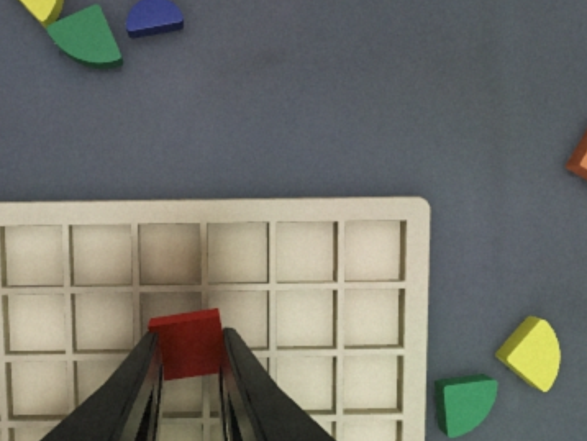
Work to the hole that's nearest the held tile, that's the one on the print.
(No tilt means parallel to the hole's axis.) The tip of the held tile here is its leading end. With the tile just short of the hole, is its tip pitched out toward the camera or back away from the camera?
Out toward the camera
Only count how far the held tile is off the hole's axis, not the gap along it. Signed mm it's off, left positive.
-8.4 mm
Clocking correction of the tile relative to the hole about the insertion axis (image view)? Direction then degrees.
CW 10 deg
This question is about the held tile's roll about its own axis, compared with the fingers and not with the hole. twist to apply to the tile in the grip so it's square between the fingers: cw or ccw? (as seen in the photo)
cw
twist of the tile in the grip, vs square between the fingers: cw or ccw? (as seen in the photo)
ccw
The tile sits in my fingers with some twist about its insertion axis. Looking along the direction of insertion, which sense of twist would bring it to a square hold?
Clockwise
